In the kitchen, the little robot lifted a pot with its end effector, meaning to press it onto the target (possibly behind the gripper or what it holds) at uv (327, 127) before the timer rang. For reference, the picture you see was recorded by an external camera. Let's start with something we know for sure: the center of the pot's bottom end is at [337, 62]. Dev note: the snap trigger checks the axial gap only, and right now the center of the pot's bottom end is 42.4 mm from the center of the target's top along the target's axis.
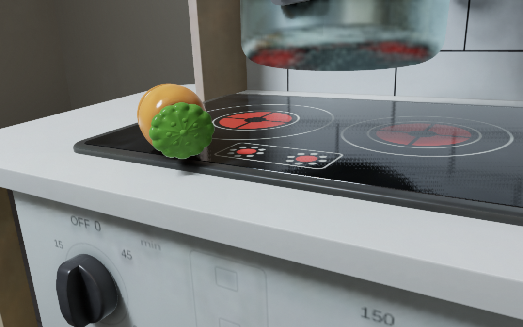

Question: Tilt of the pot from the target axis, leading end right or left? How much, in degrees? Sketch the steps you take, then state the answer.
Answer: Leading end at [337, 62]
30 mm back along its center line: [340, 6]
If it were straight, that would be at [338, 5]
The difference has a component of 2.2 px right
At about 1.87 px/mm, that's 2.2 / 1.87 = 1.2 mm
Its top leans asin(1.2 / 30) = 2° that way, so its leading end points left
Answer: Left, 2 degrees

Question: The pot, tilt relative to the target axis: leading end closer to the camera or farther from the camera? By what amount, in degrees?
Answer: Closer, 14 degrees

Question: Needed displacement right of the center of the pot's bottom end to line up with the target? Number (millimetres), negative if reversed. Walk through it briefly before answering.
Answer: Leading end at [337, 62], target at [327, 127]
Gap along the axis ≈ 42.4 mm
Pushed straight on, it lands at [336, 135]
Its miss has a component of 9.5 px right
Scale that way ≈ 1.68 px/mm
Offset = 9.5 / 1.68 = 5.7 mm
Answer: -5.7

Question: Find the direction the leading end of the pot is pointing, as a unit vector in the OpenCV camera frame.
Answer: [-0.02, 0.99, 0.13]

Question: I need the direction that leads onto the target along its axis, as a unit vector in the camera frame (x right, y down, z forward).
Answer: [0.07, 0.93, 0.35]

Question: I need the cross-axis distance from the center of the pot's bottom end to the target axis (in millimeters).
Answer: 20.2 mm
